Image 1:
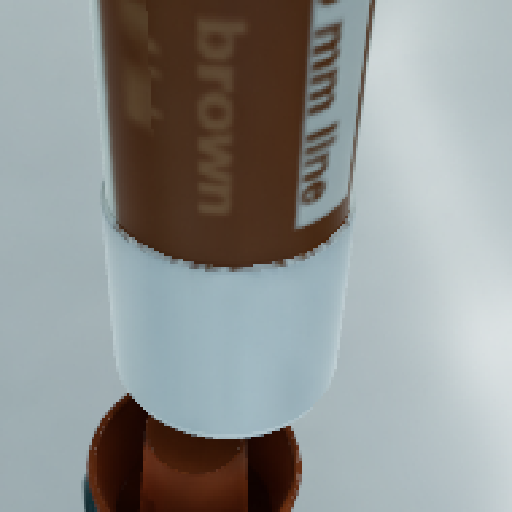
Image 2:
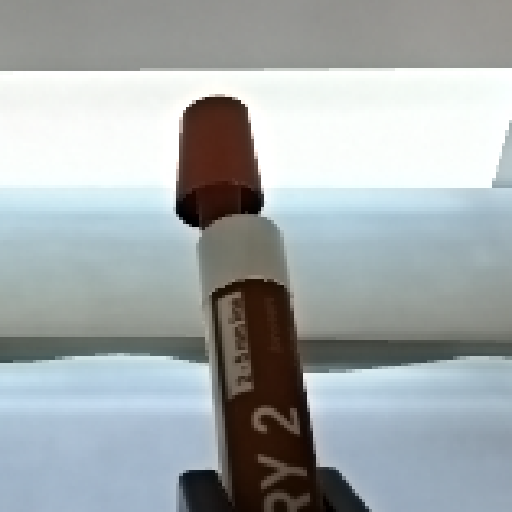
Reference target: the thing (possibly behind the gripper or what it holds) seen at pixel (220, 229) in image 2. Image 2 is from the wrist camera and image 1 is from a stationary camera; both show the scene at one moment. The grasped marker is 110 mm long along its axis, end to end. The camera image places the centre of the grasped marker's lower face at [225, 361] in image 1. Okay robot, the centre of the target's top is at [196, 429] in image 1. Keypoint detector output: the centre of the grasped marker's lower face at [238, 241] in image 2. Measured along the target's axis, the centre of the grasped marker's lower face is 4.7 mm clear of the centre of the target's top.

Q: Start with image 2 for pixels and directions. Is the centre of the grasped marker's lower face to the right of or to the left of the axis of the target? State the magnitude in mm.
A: Right, 3 mm

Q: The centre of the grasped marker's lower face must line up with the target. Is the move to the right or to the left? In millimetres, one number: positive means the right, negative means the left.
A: -3

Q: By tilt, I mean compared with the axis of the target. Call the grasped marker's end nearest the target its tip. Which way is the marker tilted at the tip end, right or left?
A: Left

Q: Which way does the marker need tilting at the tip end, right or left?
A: Right

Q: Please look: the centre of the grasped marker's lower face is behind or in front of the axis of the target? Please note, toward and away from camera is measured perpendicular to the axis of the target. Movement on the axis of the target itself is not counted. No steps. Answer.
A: In front

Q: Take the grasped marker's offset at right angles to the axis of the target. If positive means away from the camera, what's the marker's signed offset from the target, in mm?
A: -2 mm

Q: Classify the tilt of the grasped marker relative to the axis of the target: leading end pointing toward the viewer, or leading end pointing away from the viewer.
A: Away

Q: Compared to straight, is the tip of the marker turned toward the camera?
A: No
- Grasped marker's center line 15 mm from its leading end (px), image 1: [229, 209]
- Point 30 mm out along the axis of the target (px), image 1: [204, 165]
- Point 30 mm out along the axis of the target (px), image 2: [228, 360]
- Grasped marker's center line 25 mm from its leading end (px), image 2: [252, 340]
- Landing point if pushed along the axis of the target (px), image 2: [237, 221]
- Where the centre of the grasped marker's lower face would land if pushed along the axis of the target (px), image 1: [223, 393]

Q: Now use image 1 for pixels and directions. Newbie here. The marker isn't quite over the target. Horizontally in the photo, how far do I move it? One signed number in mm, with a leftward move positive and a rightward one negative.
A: +2 mm

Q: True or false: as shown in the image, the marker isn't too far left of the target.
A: True
